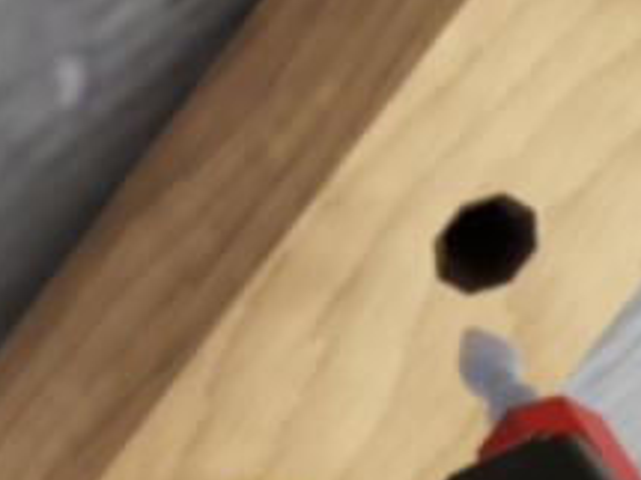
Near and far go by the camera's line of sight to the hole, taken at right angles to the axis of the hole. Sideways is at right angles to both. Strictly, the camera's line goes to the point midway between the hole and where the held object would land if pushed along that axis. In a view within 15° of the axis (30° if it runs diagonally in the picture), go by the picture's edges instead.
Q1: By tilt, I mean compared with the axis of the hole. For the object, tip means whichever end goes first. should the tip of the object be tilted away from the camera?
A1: no
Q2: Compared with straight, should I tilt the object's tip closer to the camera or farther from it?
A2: Closer to the camera.
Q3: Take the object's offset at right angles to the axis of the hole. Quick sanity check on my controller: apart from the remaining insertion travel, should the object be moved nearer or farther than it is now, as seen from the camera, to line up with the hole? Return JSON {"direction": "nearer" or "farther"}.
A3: {"direction": "farther"}
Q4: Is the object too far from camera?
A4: No
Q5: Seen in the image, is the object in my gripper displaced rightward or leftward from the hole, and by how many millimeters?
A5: Leftward, 5.1 mm
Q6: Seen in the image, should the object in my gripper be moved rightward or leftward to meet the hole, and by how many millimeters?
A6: Rightward, 5.1 mm
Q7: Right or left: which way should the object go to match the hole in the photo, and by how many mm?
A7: Right, 5.1 mm
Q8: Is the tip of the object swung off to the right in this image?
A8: Yes.
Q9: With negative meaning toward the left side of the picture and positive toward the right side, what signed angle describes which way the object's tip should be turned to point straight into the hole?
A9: -2.5°
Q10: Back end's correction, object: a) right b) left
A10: a
